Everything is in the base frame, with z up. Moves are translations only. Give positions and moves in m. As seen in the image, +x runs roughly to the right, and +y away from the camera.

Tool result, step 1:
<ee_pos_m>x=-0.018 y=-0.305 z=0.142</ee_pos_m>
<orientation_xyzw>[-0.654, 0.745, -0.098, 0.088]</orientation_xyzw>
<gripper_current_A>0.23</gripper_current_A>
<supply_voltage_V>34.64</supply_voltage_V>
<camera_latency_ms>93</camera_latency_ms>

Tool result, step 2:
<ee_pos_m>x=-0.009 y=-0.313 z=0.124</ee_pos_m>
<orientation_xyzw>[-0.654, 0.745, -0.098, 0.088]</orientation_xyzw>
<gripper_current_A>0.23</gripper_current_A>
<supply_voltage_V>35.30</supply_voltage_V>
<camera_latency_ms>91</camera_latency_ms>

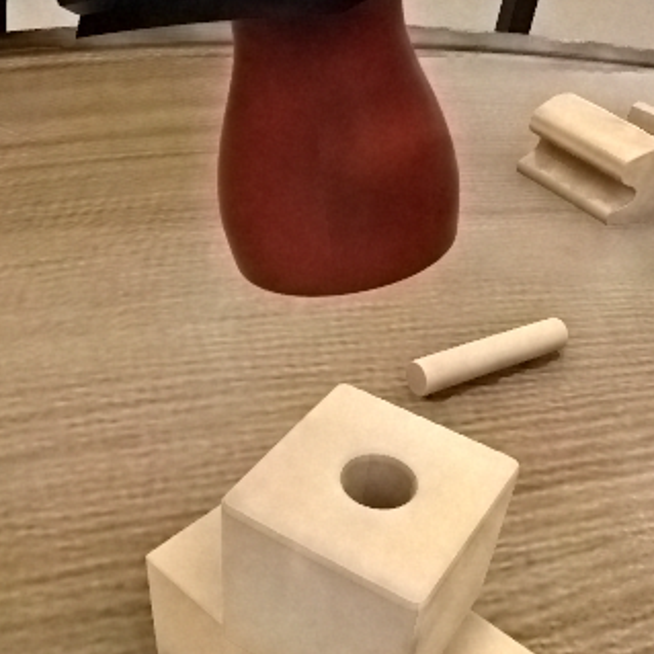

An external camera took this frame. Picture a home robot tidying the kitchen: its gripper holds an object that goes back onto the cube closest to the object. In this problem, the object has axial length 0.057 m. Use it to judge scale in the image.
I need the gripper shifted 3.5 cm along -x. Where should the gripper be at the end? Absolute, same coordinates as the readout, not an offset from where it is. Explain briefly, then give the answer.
Now at x=-0.009 y=-0.313 z=0.124
Move by x=-0.035 y=0.000 z=0.000
x: -0.009 - 0.035 = -0.044
y: -0.313 + 0.000 = -0.313
z: 0.124 + 0.000 = 0.124
Answer: x=-0.044 y=-0.313 z=0.124

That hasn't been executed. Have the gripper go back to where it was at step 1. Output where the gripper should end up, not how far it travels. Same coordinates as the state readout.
x=-0.018 y=-0.305 z=0.142
